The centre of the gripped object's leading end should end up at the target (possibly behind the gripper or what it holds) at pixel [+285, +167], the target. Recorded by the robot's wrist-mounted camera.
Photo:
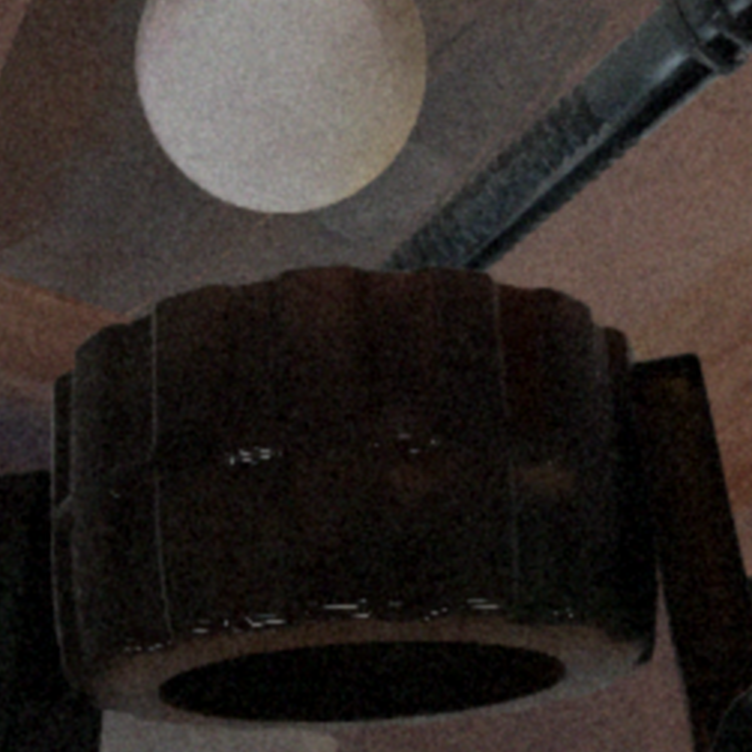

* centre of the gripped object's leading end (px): (344, 392)
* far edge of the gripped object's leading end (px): (344, 485)
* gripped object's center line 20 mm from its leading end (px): (355, 573)
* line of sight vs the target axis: 45°
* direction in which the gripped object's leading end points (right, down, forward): [-0.05, -0.94, 0.33]
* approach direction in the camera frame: [-0.04, -0.84, 0.55]
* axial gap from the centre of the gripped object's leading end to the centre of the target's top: 34 mm
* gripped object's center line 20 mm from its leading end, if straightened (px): (353, 555)
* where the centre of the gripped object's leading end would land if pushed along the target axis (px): (332, 165)

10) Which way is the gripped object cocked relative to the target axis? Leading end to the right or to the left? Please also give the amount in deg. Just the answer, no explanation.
0°

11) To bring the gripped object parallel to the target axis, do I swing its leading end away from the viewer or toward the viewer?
away

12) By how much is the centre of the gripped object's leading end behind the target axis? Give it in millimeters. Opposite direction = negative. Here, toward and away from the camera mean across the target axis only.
0
